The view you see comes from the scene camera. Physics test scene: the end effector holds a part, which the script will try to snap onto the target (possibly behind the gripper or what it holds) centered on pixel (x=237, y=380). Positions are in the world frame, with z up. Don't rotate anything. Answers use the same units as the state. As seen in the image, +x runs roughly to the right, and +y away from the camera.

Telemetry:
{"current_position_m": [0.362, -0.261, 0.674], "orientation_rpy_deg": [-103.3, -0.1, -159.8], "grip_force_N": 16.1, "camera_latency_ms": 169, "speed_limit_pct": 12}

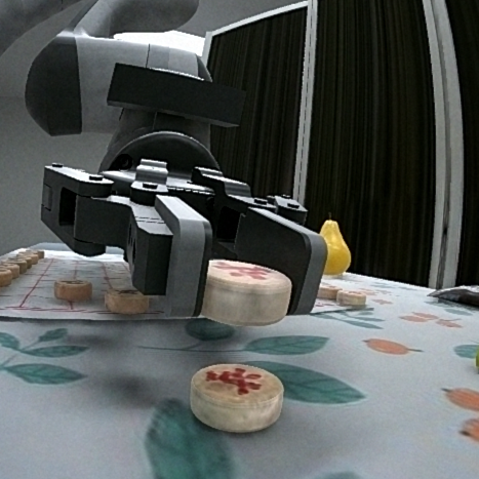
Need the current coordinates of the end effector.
[0.362, -0.261, 0.674]
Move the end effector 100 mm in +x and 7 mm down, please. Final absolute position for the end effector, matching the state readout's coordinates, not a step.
[0.462, -0.261, 0.667]
